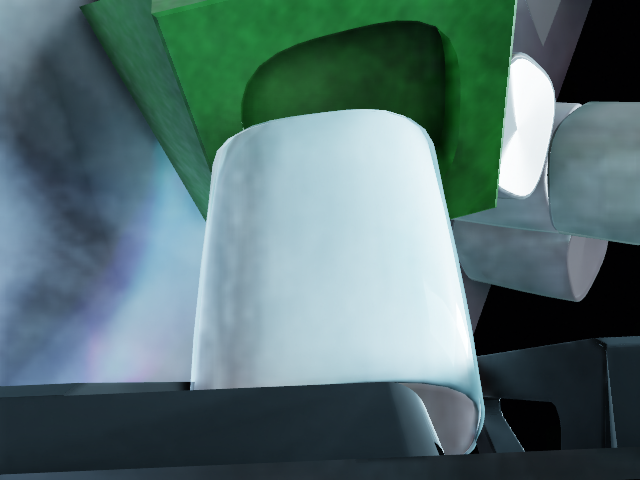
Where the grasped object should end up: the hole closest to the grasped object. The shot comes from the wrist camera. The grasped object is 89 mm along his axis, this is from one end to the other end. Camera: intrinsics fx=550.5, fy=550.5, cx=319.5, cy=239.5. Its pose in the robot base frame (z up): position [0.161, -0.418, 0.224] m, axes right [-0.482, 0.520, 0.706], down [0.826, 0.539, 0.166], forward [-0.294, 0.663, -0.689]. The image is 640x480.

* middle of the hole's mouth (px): (356, 135)
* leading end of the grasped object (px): (328, 191)
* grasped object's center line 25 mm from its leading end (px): (331, 247)
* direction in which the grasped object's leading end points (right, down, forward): [-0.03, -0.79, 0.62]
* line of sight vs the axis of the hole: 36°
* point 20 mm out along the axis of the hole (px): (371, 167)
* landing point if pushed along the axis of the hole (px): (322, 175)
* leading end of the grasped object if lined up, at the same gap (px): (363, 150)
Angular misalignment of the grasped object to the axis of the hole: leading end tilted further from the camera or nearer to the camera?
nearer
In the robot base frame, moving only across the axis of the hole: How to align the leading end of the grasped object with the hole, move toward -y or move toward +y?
-y
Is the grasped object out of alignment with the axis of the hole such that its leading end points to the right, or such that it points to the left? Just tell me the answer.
right
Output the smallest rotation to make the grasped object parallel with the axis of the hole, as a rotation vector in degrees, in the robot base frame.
[1, -13, -1]
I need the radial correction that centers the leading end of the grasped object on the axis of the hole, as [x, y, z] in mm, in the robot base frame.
[-14.0, -7.2, 12.5]
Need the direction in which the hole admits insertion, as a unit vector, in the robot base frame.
[-0.67, 0.00, -0.75]
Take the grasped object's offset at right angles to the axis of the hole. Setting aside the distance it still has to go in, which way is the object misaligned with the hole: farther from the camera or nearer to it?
Farther
